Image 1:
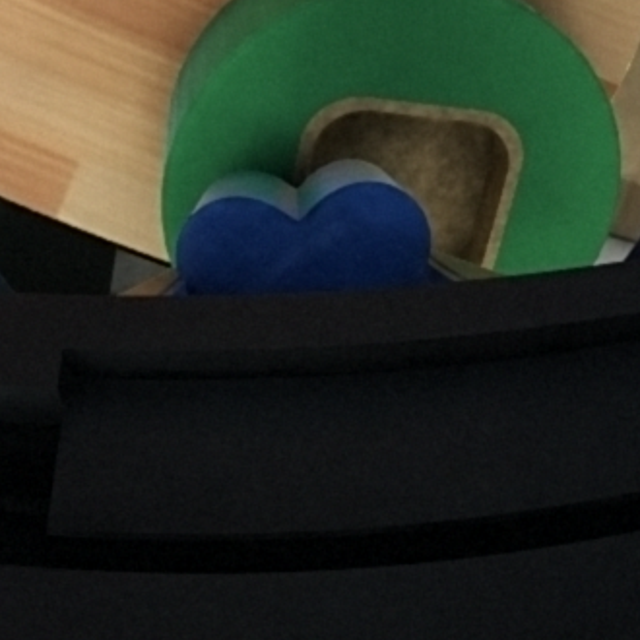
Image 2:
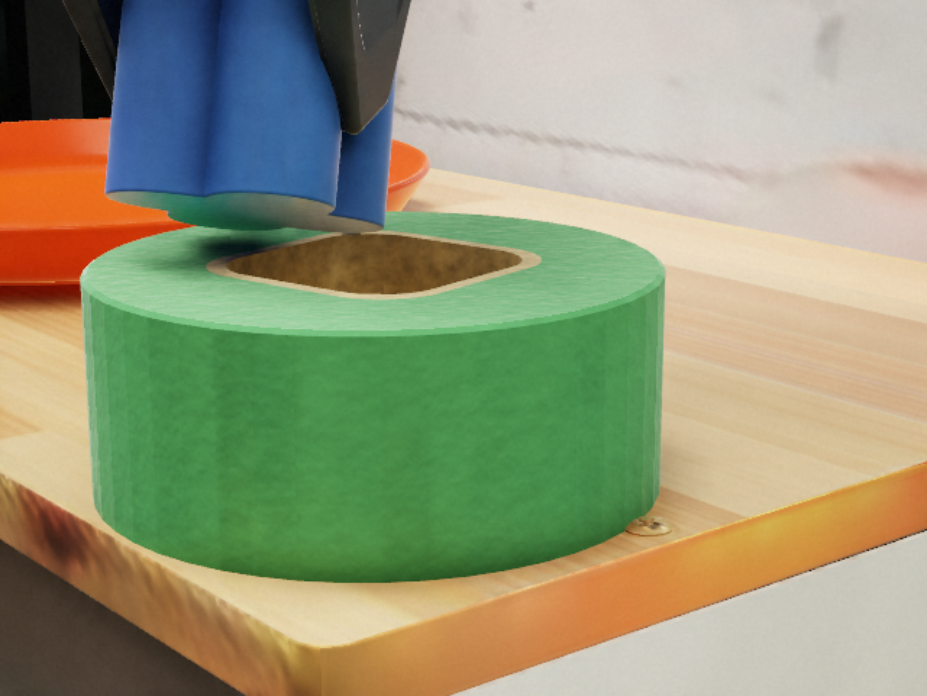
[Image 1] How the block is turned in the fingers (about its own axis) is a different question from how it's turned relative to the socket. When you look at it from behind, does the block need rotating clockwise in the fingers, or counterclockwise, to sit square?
clockwise
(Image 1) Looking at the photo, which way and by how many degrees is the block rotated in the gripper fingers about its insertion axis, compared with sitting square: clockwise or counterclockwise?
counterclockwise, 3°
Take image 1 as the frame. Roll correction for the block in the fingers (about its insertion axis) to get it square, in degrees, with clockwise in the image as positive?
3°
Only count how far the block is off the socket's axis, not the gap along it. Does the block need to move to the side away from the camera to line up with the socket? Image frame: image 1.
No
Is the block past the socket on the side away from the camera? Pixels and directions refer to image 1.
Yes
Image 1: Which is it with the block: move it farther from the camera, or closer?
Move it closer to the camera, 1 mm.
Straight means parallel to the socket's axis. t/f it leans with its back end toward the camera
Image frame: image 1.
true
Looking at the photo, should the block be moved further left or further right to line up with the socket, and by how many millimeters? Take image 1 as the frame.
Further right, 20 mm
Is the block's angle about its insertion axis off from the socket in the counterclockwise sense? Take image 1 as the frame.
Yes.
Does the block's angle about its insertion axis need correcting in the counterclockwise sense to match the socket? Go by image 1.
No.
